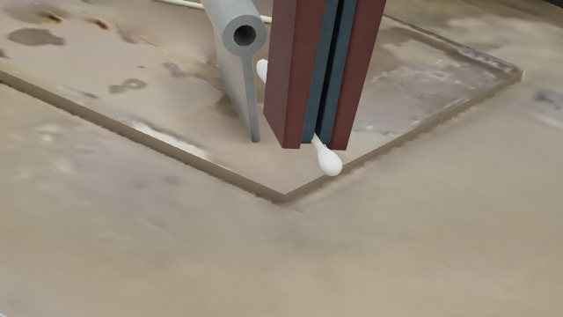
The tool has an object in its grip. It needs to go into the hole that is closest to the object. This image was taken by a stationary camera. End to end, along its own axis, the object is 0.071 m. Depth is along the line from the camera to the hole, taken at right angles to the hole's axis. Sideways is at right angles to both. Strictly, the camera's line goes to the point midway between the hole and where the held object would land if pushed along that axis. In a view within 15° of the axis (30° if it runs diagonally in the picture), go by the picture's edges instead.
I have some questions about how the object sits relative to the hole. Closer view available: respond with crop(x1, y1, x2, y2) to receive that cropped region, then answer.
crop(220, 0, 320, 100)
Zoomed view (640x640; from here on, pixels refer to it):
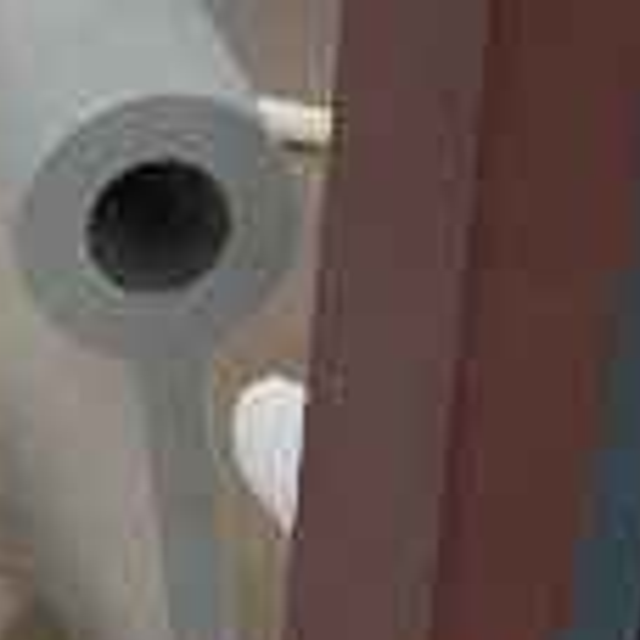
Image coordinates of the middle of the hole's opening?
[159, 227]
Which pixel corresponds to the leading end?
[263, 403]
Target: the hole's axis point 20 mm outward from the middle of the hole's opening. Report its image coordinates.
[270, 429]
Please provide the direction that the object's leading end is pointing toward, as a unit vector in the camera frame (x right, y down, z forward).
[-0.25, -0.39, 0.88]
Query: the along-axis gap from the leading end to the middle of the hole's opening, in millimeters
13.9
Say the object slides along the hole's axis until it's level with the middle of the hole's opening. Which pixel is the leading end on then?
[187, 264]
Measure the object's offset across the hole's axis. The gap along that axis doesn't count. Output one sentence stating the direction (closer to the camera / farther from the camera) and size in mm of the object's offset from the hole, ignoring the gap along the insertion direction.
The object is 2.2 mm farther from the camera.
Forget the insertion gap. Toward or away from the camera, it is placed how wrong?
Too far away from the camera
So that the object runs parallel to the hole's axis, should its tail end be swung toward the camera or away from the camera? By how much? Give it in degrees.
4 deg away
